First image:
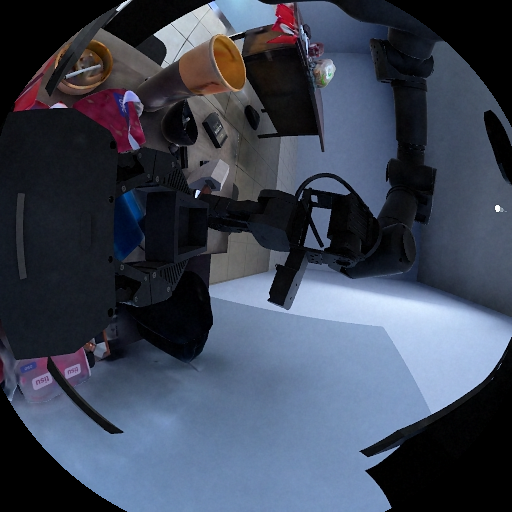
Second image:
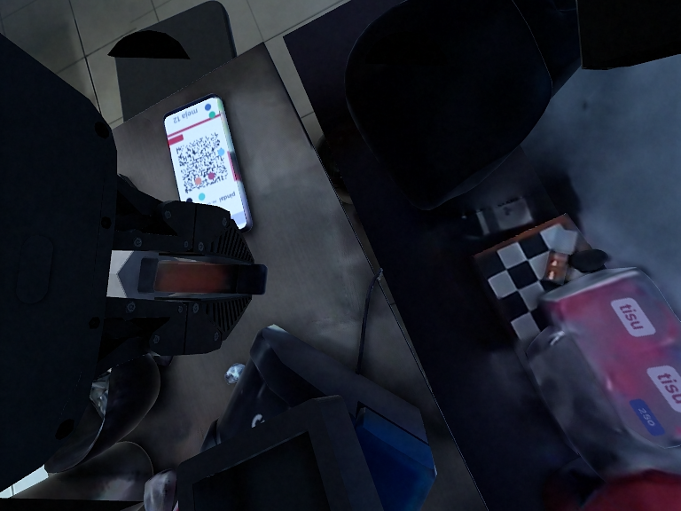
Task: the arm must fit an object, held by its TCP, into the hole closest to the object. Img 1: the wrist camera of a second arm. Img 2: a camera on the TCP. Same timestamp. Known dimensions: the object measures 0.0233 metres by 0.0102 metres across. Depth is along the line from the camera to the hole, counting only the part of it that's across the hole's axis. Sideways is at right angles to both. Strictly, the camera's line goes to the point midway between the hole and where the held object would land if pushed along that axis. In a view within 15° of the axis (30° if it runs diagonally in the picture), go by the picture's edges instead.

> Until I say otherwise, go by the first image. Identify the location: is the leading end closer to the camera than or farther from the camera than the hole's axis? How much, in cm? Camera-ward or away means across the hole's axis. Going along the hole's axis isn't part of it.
Farther, 0.01 cm

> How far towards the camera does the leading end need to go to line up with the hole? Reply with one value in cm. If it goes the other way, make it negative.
0.01

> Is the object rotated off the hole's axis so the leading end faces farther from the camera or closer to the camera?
Closer

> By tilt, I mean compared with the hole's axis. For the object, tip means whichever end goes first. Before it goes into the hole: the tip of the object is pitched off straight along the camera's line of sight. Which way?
Toward the lens

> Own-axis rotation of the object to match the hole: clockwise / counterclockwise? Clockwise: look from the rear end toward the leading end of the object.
Counterclockwise

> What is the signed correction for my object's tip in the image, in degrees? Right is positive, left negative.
-4.5°

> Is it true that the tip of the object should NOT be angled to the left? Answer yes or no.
no
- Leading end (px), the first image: [209, 187]
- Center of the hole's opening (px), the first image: [210, 184]
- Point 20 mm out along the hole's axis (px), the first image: [206, 192]
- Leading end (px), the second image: [157, 275]
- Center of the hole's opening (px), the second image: [148, 275]
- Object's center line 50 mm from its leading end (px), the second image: [223, 278]
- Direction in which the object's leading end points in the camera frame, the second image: [-1.00, -0.03, 0.05]
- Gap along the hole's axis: 0.77 cm
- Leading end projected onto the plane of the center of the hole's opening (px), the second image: [148, 275]
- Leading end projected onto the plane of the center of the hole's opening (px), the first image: [210, 184]
